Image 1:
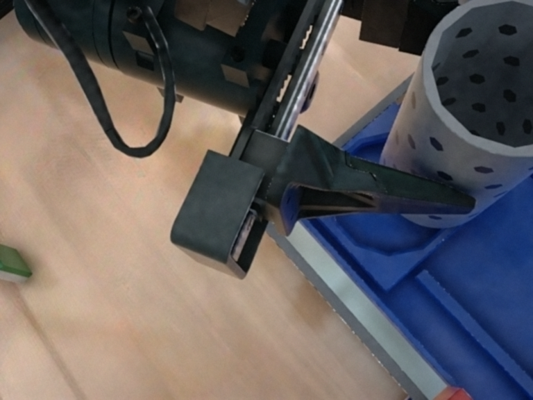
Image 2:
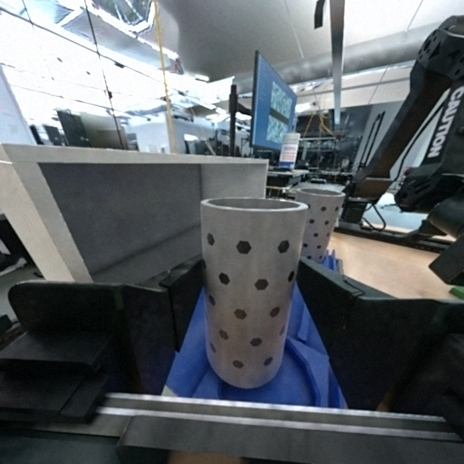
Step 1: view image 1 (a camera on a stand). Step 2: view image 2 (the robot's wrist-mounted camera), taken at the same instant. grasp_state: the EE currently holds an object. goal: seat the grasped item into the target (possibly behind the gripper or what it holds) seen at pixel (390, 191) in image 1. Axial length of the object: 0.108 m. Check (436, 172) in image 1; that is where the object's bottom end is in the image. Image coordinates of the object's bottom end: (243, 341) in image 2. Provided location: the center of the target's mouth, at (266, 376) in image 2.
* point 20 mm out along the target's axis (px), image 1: (391, 179)
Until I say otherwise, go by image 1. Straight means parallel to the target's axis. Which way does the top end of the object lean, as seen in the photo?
Right
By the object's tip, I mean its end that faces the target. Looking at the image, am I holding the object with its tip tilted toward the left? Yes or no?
Yes
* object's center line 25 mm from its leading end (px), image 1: (448, 156)
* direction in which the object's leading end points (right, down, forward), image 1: [0.06, 0.25, 0.97]
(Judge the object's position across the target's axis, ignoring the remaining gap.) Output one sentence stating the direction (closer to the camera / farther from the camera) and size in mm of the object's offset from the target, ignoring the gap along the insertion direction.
The object is 12.6 mm farther from the camera.
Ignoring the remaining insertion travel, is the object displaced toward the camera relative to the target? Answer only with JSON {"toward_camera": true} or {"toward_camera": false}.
{"toward_camera": false}
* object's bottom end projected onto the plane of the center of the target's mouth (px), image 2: (243, 345)
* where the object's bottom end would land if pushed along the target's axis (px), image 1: (435, 175)
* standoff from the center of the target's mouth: 5.6 mm
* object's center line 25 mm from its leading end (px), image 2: (245, 316)
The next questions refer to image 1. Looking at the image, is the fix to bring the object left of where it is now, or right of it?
The fix is to bring it left.
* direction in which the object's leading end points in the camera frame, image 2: [-0.02, 0.95, 0.30]
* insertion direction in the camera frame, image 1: [0.19, 0.29, 0.94]
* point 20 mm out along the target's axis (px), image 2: (270, 360)
